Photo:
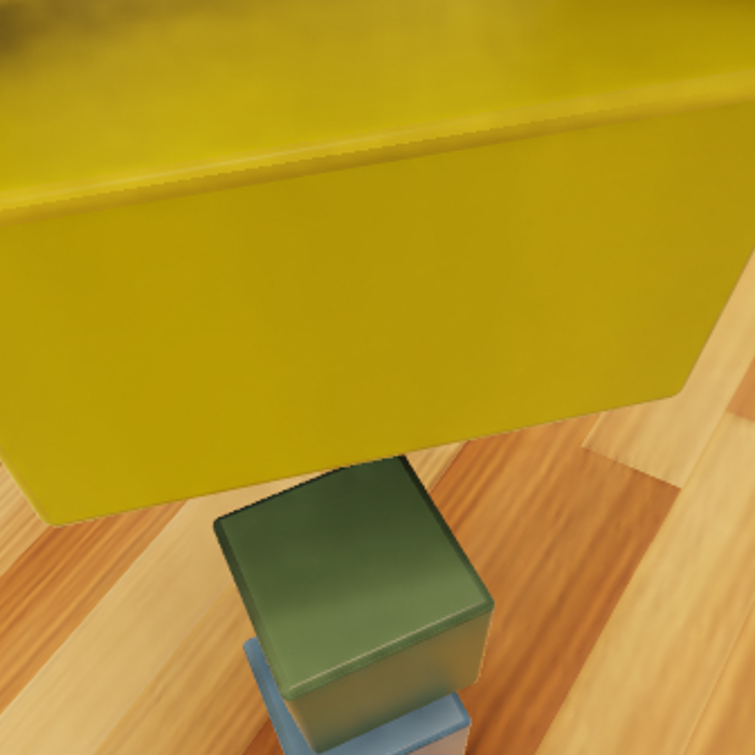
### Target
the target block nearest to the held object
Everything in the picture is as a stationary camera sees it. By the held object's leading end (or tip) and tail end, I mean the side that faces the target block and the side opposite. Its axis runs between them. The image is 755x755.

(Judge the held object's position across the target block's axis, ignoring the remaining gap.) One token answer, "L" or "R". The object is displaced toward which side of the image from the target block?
R

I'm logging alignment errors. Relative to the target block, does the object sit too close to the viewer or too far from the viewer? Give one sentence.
It sits too far from the viewer.

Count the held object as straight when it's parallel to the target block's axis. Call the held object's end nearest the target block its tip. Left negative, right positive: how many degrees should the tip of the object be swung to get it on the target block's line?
4.2°

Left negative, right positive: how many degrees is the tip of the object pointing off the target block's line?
-4.2°

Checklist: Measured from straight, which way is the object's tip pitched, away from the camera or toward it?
The tip is pitched 2.6° toward the camera.

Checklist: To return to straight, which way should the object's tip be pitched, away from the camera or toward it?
The tip should be pitched 2.6° away from the camera.

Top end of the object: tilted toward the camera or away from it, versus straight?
Away

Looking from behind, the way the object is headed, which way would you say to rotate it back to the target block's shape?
Counterclockwise.

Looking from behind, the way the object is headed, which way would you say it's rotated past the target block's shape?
Clockwise.
